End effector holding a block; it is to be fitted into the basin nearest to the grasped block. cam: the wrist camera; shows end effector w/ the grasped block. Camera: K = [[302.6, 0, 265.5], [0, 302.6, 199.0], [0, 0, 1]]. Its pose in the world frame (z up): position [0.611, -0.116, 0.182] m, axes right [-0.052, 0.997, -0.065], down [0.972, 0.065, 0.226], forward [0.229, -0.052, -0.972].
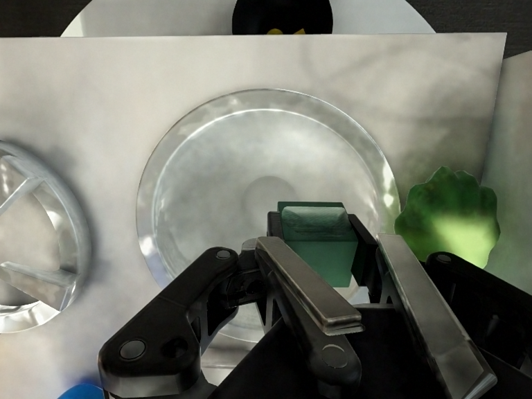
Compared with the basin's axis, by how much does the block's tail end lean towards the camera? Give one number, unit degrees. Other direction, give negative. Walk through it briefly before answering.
Leading end at (307, 223)
30 mm back along its center line: (315, 257)
If it were straight, that would be at (311, 242)
The difference has a component of 16.7 px further from the camera
At about 1.88 px/mm, that's 16.7 / 1.88 = 8.9 mm
Its tail end leans asin(8.9 / 30) = 17° that way, so its leading end points nearer to the camera
Answer: -17

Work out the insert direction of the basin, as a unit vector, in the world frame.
[0.00, 0.00, -1.00]

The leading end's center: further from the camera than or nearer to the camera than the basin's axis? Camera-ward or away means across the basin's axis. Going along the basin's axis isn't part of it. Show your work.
Leading end at (307, 223), basin at (264, 229)
Gap along the axis ≈ 7.2 mm
Pushed straight in, it lands at (306, 220)
Its miss has a component of 9.7 px nearer to the camera
Scale that way ≈ 1.54 px/mm
Offset = 9.7 / 1.54 = 6.3 mm
Answer: Nearer

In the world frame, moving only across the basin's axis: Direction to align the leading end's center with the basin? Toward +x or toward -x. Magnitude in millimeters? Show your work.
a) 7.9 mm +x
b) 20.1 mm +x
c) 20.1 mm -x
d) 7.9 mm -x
Move to the right ≈ -26.0 mm, along [-0.06, 1.00, 0.00]
Move further from the camera ≈ 6.3 mm, along [1.00, 0.06, 0.00]
x: -26.0 × -0.06 + 6.3 × 1.0 = 7.9 mm
Answer: a

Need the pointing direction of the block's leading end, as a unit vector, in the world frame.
[-0.29, -0.10, -0.95]

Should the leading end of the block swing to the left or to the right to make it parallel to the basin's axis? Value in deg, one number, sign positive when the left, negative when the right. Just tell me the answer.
-5

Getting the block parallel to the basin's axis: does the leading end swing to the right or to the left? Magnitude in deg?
Right, 5°

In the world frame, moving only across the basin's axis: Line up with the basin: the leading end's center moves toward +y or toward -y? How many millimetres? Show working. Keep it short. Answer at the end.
Move to the right ≈ -26.0 mm, along [-0.06, 1.00, 0.00]
Move further from the camera ≈ 6.3 mm, along [1.00, 0.06, 0.00]
y: -26.0 × 1.0 + 6.3 × 0.06 = -25.6 mm
Answer: -y, 25.6 mm

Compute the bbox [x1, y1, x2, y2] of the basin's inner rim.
[152, 111, 381, 329]

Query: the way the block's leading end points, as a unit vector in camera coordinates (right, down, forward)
[-0.02, -0.50, 0.86]

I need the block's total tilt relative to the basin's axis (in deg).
18°
